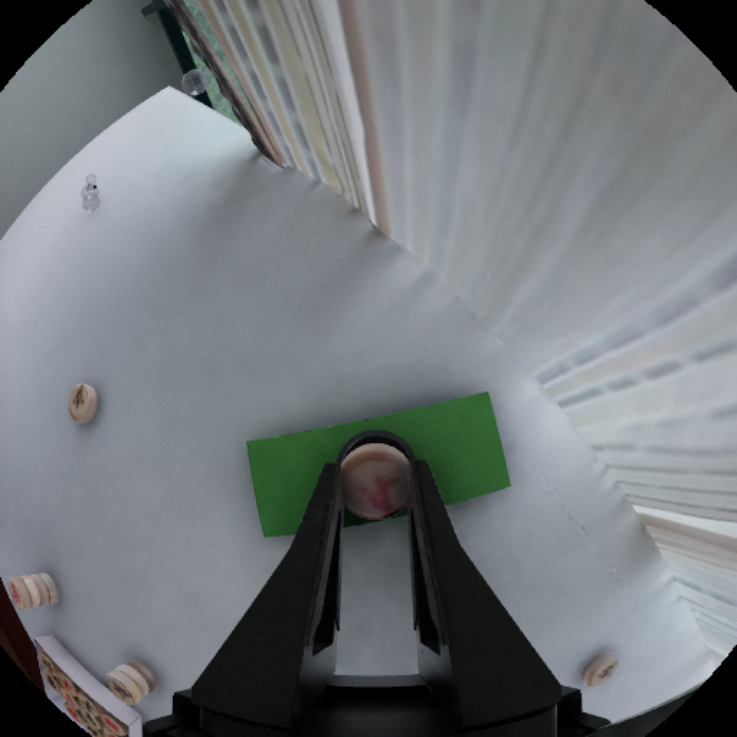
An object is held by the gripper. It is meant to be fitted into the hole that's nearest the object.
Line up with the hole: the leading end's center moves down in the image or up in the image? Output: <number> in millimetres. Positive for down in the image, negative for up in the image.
-1.9

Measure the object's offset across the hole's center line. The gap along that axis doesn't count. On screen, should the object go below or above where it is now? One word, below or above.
above

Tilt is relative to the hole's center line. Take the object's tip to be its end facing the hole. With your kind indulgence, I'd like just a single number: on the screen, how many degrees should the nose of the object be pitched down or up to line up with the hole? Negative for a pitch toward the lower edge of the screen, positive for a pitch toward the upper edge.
-17°

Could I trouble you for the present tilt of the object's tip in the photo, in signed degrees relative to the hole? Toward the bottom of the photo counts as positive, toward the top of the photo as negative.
-17°

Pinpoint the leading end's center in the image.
(375,476)

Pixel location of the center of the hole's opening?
(376,470)

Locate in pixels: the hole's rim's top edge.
(376,434)

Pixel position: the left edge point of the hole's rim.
(340,469)

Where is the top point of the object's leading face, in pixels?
(375,442)

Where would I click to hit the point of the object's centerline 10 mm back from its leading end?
(375,487)

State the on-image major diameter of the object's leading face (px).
73 px

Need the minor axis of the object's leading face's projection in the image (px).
66 px

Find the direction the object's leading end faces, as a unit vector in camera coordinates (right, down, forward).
[0.03, -0.03, 1.00]

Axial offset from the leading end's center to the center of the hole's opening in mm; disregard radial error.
Can't tell exactly from nearly end-on: probably 0 to 14 mm. A side view would settle it.

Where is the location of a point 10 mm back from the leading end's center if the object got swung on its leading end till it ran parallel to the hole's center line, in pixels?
(375,478)

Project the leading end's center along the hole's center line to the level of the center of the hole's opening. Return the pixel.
(376,474)

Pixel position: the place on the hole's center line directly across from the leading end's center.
(376,471)
